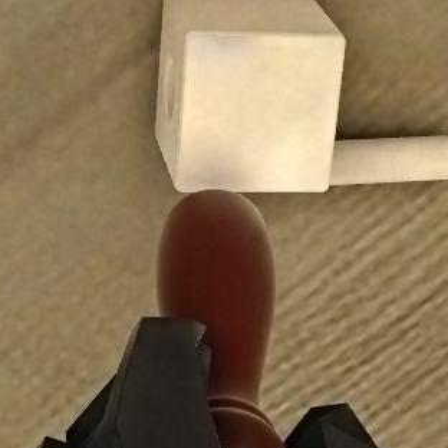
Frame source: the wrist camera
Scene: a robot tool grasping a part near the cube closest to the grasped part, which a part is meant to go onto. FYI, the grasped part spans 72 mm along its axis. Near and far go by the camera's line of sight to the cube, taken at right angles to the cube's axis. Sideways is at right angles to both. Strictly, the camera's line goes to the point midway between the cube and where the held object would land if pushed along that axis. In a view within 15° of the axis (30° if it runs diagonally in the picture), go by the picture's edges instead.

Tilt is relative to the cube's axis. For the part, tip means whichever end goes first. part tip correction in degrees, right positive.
-10

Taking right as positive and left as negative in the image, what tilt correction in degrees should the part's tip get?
-10°

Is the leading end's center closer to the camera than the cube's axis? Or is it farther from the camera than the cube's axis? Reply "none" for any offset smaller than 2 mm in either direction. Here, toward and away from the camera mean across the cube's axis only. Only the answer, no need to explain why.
farther

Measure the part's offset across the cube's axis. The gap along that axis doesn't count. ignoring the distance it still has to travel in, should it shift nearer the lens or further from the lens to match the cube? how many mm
nearer the lens, 5.2 mm
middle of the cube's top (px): [260, 117]
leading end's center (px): [214, 232]
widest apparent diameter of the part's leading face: 105 px
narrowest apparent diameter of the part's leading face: 90 px
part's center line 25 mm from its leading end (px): [216, 314]

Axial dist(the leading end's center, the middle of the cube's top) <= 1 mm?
no
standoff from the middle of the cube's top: 22.3 mm
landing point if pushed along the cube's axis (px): [192, 178]
